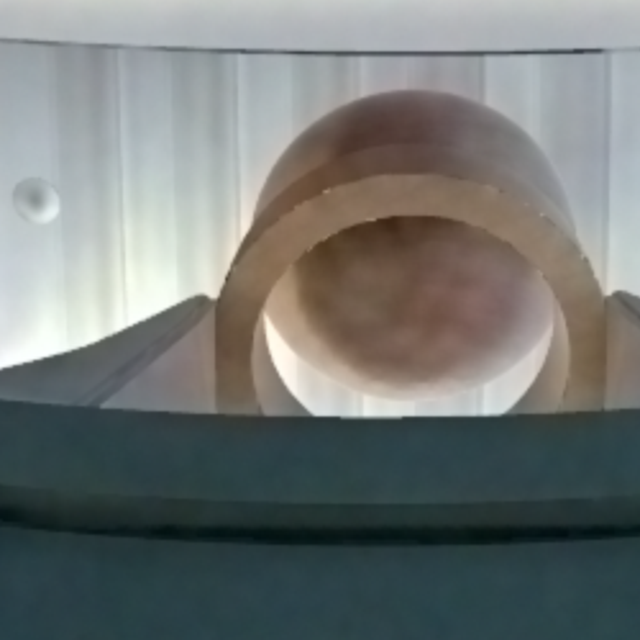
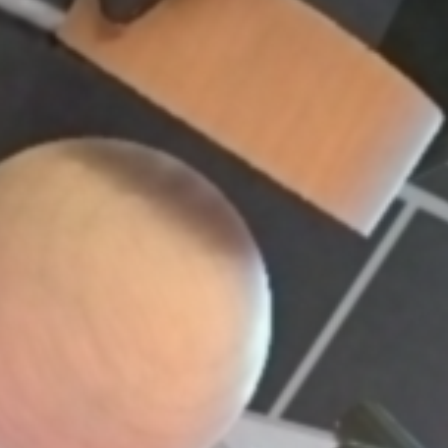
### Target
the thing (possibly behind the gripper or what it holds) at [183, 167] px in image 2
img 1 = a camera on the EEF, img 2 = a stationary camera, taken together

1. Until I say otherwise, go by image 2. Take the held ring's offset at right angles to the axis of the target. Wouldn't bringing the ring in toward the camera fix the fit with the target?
Yes
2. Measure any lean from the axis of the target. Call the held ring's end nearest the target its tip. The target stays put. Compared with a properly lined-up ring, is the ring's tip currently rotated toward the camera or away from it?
The tip is rotated 8° toward the camera.
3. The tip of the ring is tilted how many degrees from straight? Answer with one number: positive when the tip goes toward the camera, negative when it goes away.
+8°
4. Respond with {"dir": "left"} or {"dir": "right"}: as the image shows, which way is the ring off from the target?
{"dir": "right"}
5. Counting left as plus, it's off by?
-1 mm
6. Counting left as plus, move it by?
1 mm
